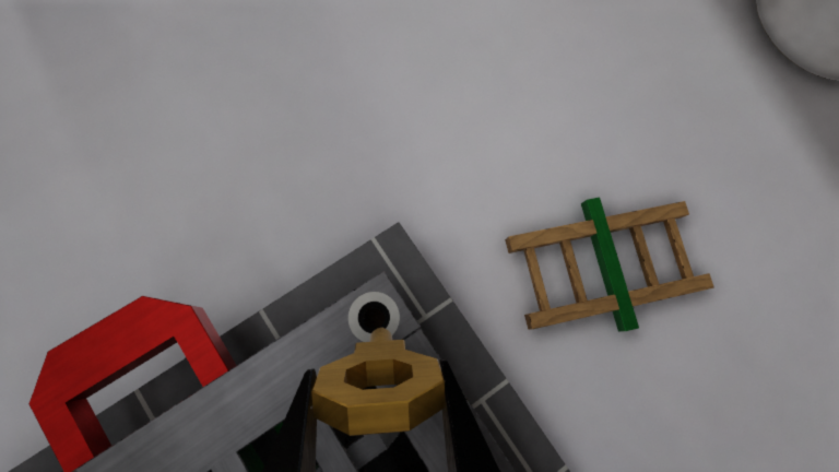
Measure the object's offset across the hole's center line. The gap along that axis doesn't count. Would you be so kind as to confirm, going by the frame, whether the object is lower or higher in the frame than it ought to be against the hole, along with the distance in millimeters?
Lower, 5 mm
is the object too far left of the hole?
no
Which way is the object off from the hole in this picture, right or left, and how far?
Right, 2 mm
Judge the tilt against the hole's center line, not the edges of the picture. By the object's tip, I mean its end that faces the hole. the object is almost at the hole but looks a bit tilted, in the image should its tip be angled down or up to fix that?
its tip should be angled down.
